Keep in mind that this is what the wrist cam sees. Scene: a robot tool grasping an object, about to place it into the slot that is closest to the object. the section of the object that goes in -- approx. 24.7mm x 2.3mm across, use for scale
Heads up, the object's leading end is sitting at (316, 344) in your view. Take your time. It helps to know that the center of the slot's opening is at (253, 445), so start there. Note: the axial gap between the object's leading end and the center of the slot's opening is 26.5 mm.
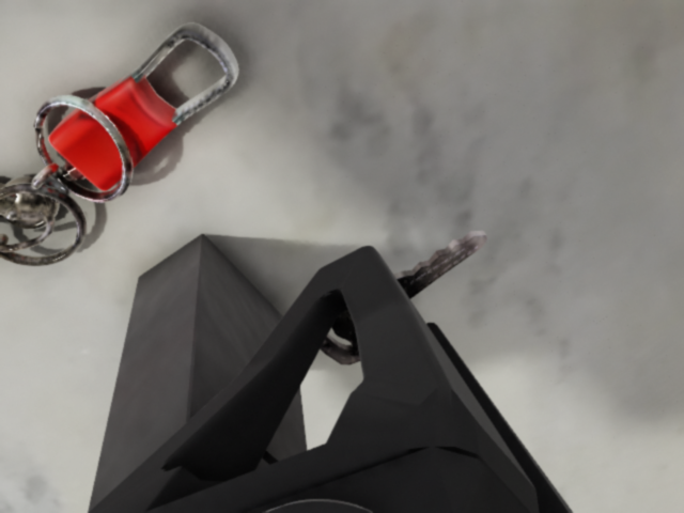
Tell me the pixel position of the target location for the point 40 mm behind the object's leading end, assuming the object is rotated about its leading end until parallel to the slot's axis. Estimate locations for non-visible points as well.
(465, 253)
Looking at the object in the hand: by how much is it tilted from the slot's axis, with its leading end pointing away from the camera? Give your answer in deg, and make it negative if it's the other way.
-1
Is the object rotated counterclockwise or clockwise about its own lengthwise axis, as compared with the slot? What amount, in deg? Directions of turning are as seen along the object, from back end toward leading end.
Counterclockwise, 1°
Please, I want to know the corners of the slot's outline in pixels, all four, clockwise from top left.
(218, 409), (285, 467), (286, 478), (217, 420)
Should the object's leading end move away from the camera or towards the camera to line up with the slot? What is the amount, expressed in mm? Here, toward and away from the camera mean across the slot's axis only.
Away, 0.8 mm
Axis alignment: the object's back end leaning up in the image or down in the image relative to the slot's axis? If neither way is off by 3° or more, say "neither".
neither
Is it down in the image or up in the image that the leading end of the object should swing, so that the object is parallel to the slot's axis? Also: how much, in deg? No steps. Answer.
Up, 1°
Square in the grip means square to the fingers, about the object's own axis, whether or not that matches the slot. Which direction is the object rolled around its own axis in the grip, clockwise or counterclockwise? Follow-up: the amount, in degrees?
Counterclockwise, 2°
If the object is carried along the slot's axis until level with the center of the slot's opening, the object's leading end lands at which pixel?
(226, 400)
